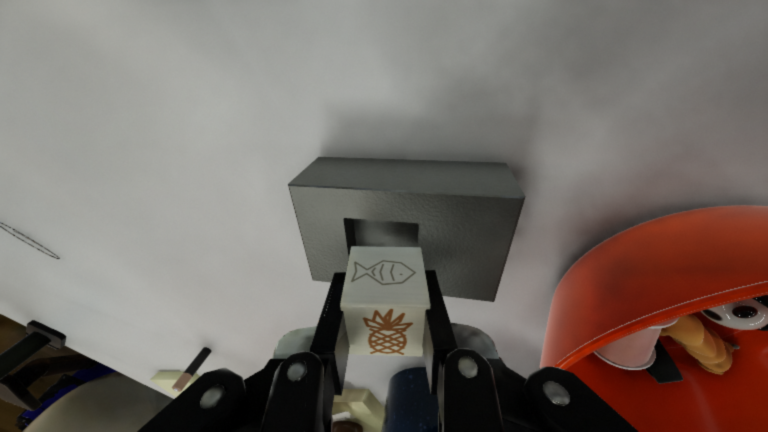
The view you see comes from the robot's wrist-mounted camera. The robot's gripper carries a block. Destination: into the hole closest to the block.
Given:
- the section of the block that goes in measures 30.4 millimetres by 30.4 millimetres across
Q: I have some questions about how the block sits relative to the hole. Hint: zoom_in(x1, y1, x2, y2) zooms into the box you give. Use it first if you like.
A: zoom_in(320, 180, 490, 350)
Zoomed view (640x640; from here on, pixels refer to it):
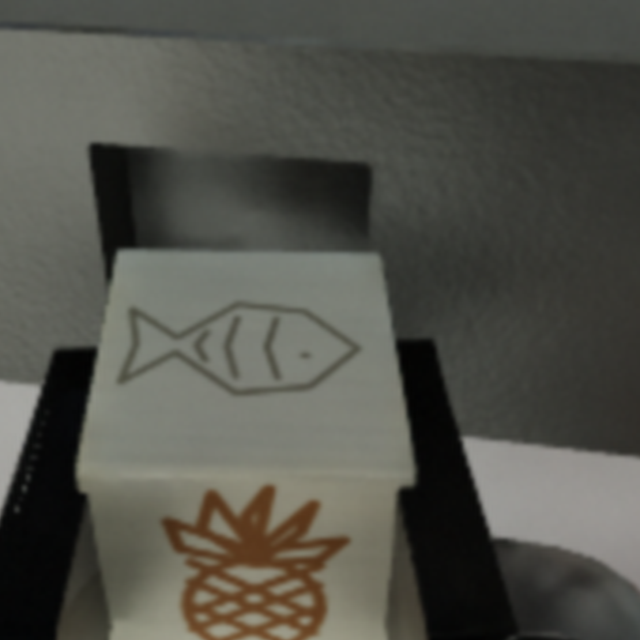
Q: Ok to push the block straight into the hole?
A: No. Tilt the block's rear end 9 deg to the left and 3 deg further from the camera, pivoting on its leading end. Roll it 2 deg anticlockwise, as seen from its rear end. Shift the block 0.0045 m to the left and 0.0036 m nearer to the camera. Then push it straight in.
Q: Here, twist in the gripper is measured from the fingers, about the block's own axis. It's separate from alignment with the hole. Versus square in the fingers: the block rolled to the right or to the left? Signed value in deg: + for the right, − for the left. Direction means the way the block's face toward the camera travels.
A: 1
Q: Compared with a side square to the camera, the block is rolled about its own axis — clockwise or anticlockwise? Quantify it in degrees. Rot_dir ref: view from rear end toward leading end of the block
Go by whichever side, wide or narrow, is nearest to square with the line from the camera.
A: 0 deg
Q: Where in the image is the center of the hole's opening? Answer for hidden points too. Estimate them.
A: (231, 264)
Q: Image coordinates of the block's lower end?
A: (246, 345)
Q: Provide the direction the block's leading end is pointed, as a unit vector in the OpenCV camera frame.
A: [0.01, -0.54, 0.84]
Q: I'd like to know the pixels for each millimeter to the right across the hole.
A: 7.8
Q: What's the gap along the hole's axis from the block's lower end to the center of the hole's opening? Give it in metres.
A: 0.0094 m
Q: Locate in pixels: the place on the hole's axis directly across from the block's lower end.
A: (216, 314)
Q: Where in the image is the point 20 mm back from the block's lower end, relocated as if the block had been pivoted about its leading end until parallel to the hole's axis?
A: (213, 481)
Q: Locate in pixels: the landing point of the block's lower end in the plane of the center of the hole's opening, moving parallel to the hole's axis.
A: (259, 293)
